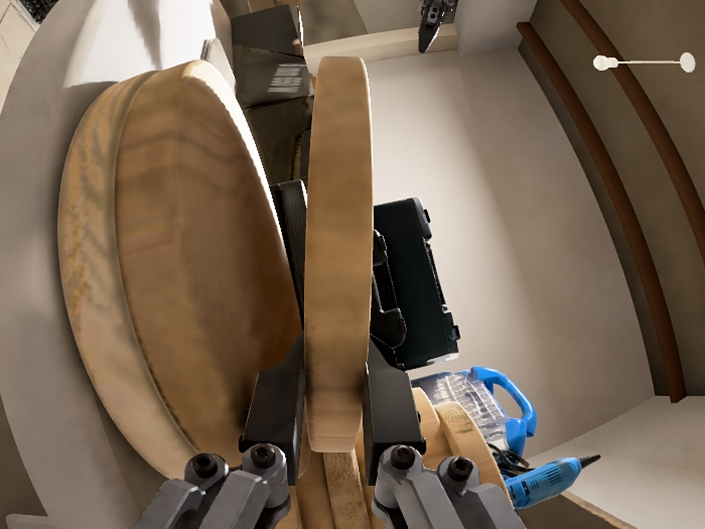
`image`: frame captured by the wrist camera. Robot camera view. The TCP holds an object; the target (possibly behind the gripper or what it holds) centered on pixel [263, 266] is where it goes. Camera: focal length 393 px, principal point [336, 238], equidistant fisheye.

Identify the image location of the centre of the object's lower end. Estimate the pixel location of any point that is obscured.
[318, 253]

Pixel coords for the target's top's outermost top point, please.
[226, 79]

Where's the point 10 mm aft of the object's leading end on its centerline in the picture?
[336, 254]

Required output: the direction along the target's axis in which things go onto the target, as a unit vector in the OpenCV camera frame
[-0.97, 0.23, -0.01]

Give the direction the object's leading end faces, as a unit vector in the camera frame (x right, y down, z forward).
[-1.00, -0.03, -0.01]

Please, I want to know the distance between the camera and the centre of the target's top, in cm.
19.6 cm

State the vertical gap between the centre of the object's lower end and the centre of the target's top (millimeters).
26.9

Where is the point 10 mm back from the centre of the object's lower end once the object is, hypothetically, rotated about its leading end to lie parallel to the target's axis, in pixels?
[336, 249]

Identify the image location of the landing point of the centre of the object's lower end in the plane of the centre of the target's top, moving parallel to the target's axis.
[270, 264]

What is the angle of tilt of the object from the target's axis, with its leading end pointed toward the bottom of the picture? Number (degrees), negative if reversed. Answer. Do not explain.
-15

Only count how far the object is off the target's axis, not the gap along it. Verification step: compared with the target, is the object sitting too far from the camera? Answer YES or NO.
YES
